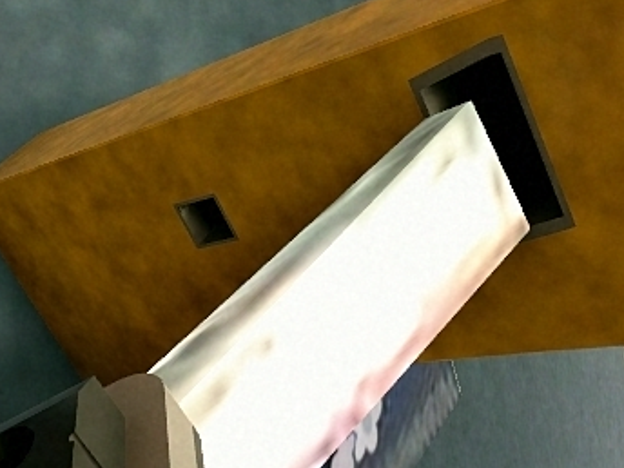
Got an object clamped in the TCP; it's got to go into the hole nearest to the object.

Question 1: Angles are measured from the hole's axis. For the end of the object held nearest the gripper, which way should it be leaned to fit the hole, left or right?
right
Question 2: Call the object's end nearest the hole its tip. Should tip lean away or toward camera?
away
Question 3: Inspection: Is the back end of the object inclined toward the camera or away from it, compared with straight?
The back end is inclined 18.3° away from the camera.
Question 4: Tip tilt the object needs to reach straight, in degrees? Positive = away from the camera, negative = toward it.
+18.3°
